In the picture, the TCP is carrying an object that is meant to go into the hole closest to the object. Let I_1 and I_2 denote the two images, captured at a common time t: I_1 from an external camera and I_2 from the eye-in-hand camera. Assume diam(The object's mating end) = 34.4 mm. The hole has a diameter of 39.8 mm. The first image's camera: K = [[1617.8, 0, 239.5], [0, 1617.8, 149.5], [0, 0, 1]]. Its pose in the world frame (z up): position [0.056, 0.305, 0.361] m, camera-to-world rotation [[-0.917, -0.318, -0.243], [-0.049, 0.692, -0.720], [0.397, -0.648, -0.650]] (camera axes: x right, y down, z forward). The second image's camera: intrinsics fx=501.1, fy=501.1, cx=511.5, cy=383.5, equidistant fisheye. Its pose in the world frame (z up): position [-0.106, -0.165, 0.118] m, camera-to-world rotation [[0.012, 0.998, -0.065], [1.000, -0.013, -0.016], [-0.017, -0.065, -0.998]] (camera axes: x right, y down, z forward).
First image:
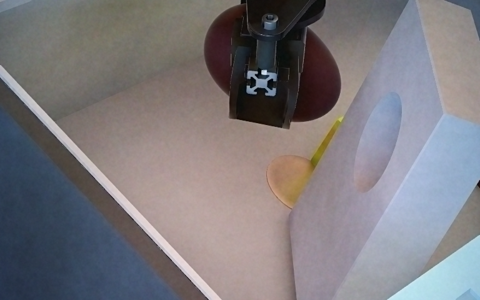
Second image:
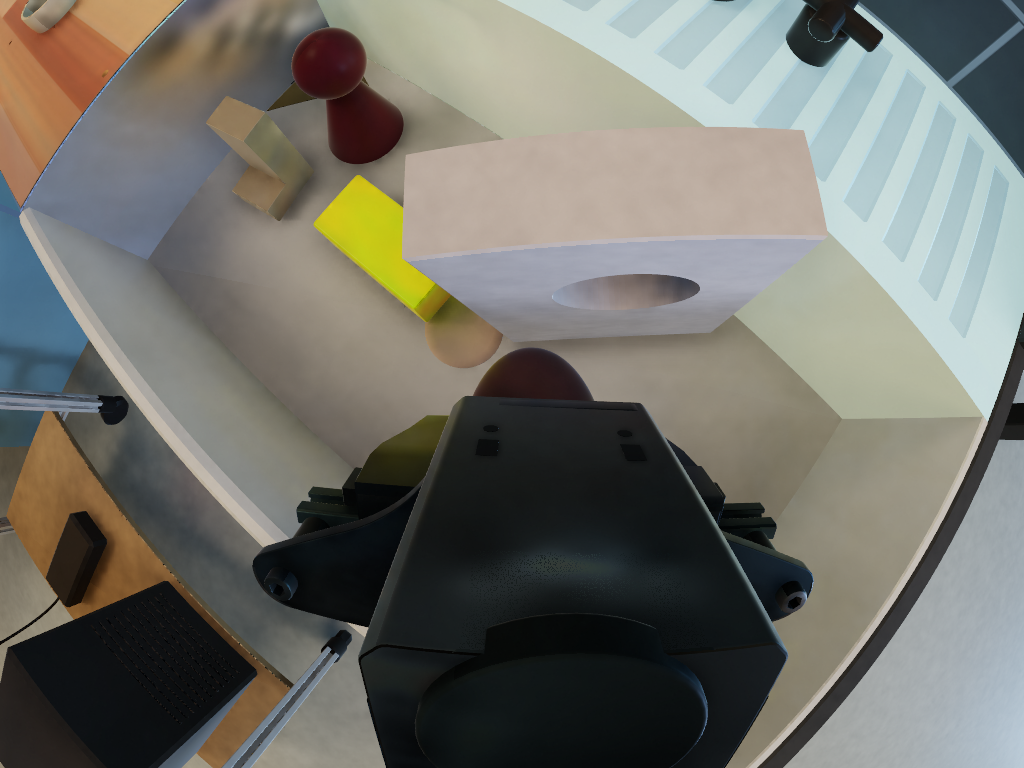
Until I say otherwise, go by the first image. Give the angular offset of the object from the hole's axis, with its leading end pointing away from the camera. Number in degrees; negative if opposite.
10
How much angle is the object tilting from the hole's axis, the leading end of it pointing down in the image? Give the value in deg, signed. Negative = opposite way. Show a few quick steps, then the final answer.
Leading end at (332, 102)
50 mm back along its center line: (231, 38)
If it were straight, that would be at (214, 61)
The difference has a component of 26.5 px up in the image
At about 2.65 px/mm, that's 26.5 / 2.65 = 10.0 mm
Its back end leans asin(10.0 / 50) = 12° that way, so its leading end points down in the image
Answer: 12
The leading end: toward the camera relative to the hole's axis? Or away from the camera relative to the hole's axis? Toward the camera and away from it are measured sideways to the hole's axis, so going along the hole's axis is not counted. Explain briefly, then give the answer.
The first image: leading end at (332, 102), hole at (377, 142)
The second image: leading end at (529, 350), hole at (626, 294)
Let g be the gap along the axis, d the offset away from the first image's camera, and s the offset downward in the first image
s ≈ -9.0 mm
In the first image it looks 21.3 mm out along the axis: 0.94 g + 0.33 d = 21.3
In the second image it looks -27.8 mm across the axis (right is positive): -0.89 d + 0.46 s = -27.8
Solving: g = 13.3 mm, d = 26.6 mm
Answer: away
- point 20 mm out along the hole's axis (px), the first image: (329, 125)
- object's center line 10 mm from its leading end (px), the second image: (531, 384)
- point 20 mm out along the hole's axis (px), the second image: (630, 368)
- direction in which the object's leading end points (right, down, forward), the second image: [-0.02, -0.95, 0.32]
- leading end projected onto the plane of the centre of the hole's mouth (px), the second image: (528, 304)
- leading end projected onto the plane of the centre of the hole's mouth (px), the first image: (363, 112)
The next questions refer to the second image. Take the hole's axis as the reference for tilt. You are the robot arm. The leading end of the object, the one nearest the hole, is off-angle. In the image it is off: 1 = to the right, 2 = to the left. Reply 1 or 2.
2
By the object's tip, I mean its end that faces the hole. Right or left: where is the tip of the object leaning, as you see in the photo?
left
